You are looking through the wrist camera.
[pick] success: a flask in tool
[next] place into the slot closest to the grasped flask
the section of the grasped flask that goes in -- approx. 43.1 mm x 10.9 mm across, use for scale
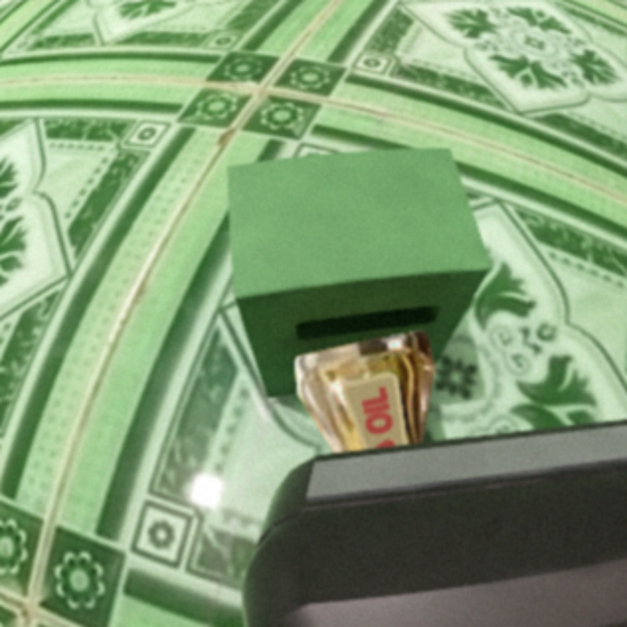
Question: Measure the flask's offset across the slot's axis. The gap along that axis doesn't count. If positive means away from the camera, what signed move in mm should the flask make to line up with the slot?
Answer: -5.8 mm

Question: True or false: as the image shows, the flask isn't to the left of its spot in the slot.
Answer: False

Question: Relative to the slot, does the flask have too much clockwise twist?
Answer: No.

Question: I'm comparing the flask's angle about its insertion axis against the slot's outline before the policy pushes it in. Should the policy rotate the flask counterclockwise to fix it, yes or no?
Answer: No.

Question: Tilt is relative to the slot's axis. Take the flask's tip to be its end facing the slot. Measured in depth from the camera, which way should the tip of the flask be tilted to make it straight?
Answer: Away from the camera

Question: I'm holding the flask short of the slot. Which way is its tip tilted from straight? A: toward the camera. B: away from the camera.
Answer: A
